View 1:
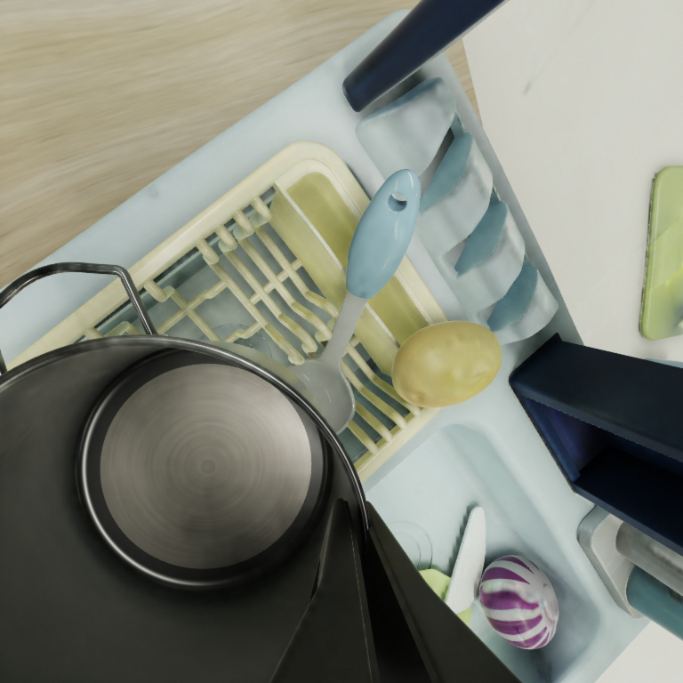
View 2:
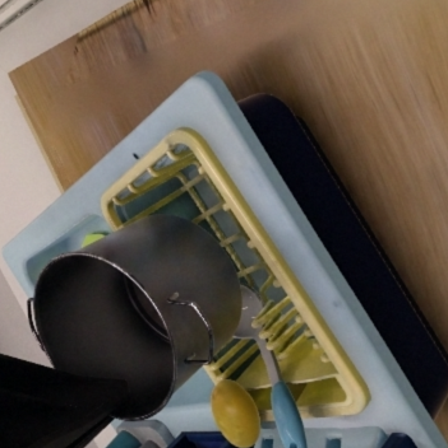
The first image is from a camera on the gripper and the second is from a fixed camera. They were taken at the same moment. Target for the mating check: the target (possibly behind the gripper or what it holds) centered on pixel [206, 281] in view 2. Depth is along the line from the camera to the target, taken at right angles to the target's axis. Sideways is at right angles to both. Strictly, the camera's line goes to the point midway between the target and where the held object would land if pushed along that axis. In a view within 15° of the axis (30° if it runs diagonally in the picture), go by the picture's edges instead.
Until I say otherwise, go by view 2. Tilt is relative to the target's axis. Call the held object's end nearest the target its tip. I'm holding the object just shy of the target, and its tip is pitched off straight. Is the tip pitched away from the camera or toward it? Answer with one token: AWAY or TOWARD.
AWAY
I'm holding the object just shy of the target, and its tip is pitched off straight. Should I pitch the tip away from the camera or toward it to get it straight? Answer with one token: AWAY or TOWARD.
TOWARD
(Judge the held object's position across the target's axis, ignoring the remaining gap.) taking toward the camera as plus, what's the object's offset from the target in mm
-2.5 mm
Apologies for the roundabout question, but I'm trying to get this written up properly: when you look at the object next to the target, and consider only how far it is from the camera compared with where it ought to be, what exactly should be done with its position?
Move it closer to the camera
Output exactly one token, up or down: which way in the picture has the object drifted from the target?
up
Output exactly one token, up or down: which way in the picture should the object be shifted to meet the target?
down
